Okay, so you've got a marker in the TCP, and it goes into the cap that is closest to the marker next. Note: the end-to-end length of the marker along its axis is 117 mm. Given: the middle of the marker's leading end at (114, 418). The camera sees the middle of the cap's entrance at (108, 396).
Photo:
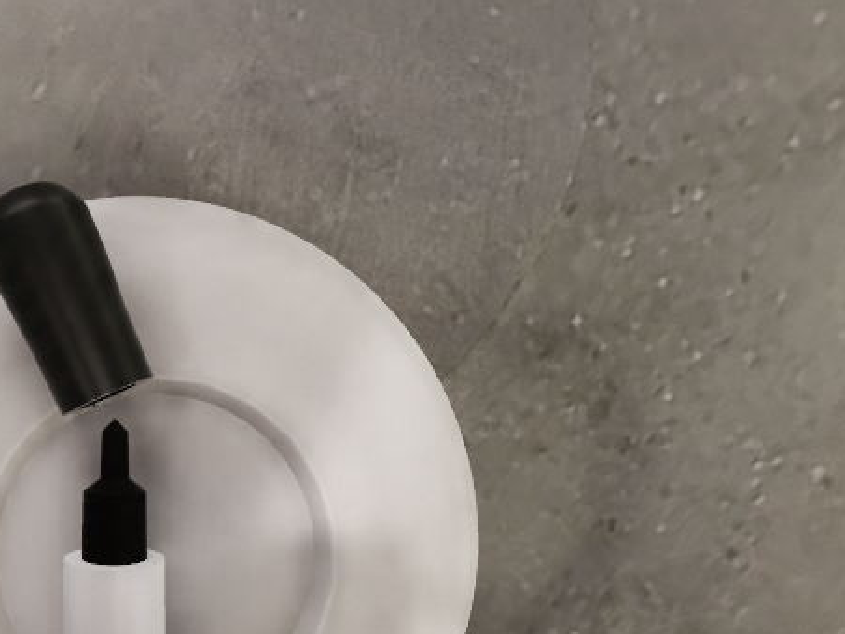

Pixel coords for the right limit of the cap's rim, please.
(137, 383)
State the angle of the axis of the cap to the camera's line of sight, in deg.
87
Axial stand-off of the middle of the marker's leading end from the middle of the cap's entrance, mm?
3.8 mm
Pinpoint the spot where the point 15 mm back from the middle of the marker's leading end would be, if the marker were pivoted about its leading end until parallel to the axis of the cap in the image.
(155, 509)
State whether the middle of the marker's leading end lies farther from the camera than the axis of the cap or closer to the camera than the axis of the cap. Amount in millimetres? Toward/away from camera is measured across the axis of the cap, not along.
Unclear from this view: somewhere between 25.0 mm closer and 1.0 mm farther. I'd look again from closer, or from another side.
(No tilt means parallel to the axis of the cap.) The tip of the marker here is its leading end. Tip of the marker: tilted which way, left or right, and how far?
24° to the right
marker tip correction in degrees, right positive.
-24
